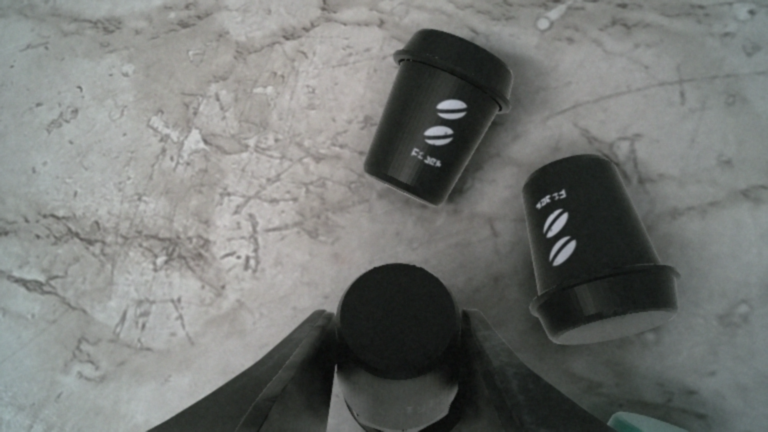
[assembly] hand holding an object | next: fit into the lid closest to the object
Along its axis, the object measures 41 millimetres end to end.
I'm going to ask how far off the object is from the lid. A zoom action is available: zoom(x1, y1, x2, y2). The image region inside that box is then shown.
zoom(290, 182, 540, 432)
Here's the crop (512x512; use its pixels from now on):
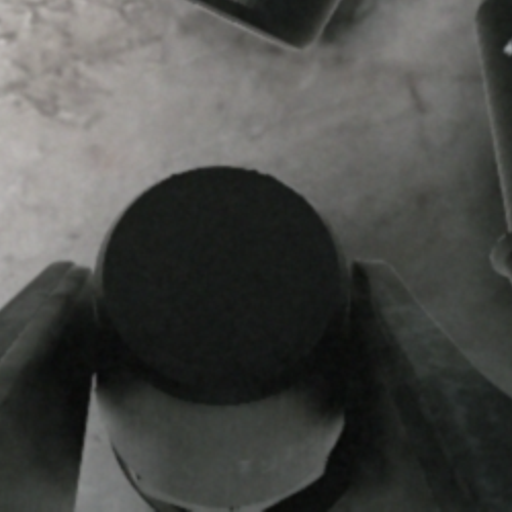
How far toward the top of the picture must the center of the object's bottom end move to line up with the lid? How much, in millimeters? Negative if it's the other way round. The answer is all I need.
0.0
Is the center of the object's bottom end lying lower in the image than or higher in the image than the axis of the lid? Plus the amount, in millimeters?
0.0 mm
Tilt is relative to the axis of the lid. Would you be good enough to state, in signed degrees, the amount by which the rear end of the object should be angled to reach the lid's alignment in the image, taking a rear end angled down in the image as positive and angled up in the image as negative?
+18°
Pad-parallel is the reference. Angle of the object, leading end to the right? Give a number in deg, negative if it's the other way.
-1
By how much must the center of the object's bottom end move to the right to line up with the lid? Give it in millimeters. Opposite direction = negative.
+0.6
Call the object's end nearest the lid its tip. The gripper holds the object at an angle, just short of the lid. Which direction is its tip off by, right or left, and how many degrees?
Left, 9 degrees
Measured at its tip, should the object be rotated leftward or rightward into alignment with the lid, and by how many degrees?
Rightward, 9°
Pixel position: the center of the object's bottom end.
(223, 396)
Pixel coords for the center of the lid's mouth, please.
(236, 395)
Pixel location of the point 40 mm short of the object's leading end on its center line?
(220, 272)
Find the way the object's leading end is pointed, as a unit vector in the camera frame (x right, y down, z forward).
[0.03, 0.53, 0.85]
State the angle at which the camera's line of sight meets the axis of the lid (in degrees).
10°
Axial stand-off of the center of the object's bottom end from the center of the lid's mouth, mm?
Can't tell exactly from nearly end-on: roughly 0 to 13 mm. A look from the side would settle it.
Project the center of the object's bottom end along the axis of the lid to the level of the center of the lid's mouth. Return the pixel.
(232, 395)
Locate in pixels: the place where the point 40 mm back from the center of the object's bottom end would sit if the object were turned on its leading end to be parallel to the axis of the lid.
(149, 400)
